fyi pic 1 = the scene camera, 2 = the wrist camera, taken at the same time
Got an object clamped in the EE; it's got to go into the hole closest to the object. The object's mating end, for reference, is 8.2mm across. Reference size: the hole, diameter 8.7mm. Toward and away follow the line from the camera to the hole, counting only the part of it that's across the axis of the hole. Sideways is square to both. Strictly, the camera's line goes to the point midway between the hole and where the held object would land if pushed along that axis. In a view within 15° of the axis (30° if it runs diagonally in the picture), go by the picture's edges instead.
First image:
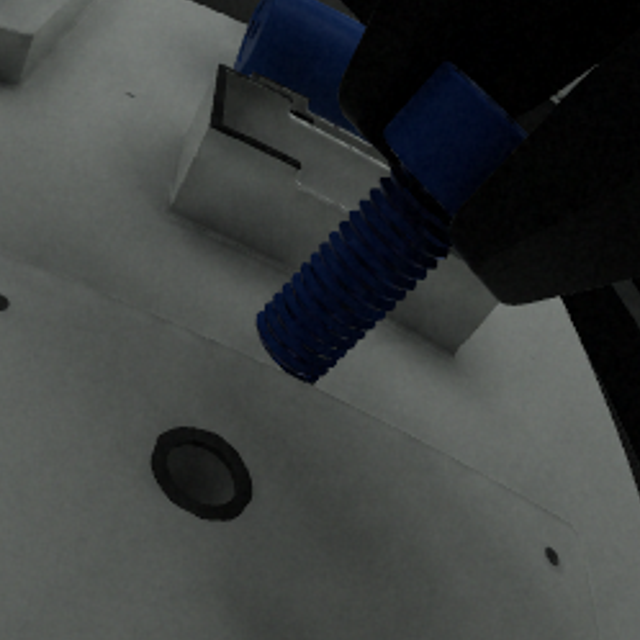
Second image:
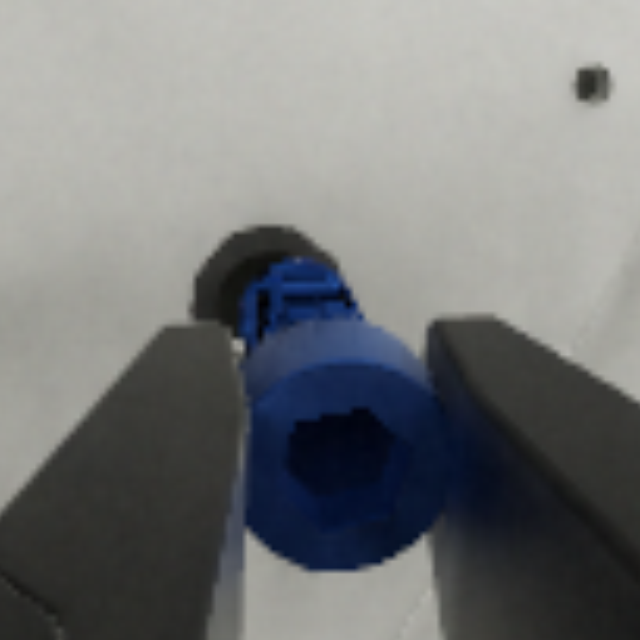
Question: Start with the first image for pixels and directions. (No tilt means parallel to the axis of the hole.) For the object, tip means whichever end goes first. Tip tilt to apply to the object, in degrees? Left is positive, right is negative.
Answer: -8.1°
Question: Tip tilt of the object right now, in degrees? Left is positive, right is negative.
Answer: +8.1°
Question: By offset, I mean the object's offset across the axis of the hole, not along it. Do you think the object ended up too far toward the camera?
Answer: Yes
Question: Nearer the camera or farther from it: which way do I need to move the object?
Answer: Farther from it.
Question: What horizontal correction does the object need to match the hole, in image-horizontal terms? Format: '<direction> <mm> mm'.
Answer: right 0.6 mm
